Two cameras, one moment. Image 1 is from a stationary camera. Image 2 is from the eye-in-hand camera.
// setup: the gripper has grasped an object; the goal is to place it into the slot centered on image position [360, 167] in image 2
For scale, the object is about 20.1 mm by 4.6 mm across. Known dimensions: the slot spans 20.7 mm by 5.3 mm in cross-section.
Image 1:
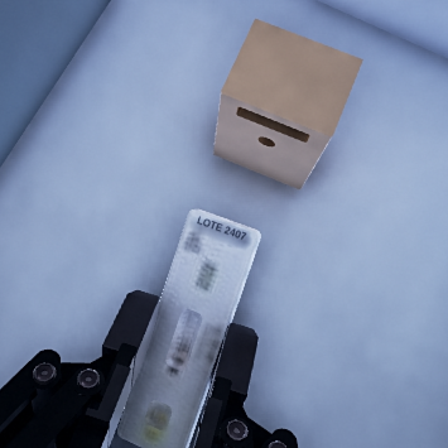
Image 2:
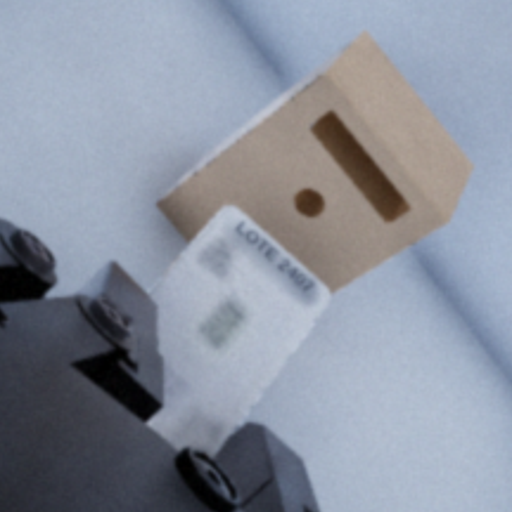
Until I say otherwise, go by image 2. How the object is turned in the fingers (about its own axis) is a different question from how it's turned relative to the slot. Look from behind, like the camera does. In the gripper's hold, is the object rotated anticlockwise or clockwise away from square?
It's rotated anticlockwise by 11 degrees.
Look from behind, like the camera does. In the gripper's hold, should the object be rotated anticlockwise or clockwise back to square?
It should be rotated clockwise by 11 degrees.
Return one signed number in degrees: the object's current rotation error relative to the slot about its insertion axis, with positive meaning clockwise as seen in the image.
-10
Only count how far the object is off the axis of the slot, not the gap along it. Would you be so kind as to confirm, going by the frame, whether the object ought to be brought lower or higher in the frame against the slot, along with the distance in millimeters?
Higher, 2 mm
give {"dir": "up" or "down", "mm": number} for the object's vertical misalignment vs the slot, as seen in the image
{"dir": "down", "mm": 2}
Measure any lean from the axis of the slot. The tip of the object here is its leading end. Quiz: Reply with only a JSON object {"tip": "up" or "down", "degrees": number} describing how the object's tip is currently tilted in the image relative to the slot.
{"tip": "up", "degrees": 18}
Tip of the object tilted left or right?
Right
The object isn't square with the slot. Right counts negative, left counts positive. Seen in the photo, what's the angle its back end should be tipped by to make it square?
-13°
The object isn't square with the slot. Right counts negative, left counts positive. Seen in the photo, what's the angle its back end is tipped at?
13°
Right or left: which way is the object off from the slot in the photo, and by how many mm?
Left, 5 mm
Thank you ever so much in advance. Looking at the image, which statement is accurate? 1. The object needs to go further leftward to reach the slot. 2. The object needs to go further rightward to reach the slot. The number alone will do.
2
